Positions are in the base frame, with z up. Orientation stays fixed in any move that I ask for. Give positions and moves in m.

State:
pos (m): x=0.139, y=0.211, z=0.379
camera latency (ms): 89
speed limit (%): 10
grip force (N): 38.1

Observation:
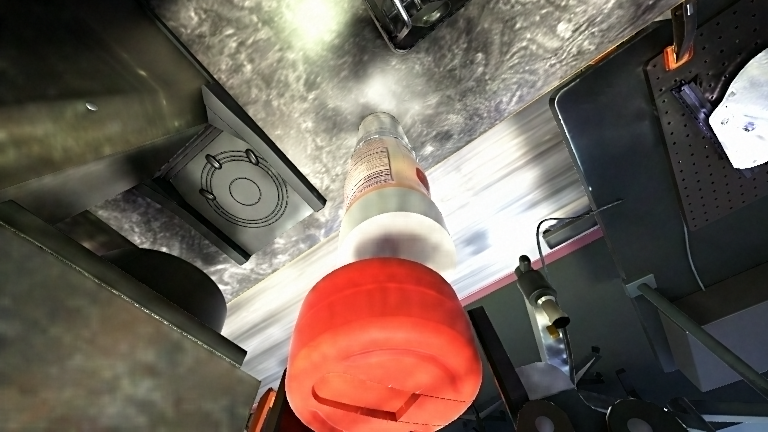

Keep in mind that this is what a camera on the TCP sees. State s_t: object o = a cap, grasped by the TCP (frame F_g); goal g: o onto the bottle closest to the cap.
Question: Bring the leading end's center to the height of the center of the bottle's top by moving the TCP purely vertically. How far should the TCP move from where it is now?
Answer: x=0.000, y=0.000, z=-0.031

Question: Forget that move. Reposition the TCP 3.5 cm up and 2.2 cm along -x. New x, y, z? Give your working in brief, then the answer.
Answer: Now at x=0.139, y=0.211, z=0.379
Move by x=-0.022, y=0.000, z=0.035
x: 0.139 - 0.022 = 0.117
y: 0.211 + 0.000 = 0.211
z: 0.379 + 0.035 = 0.414
Answer: x=0.117, y=0.211, z=0.414
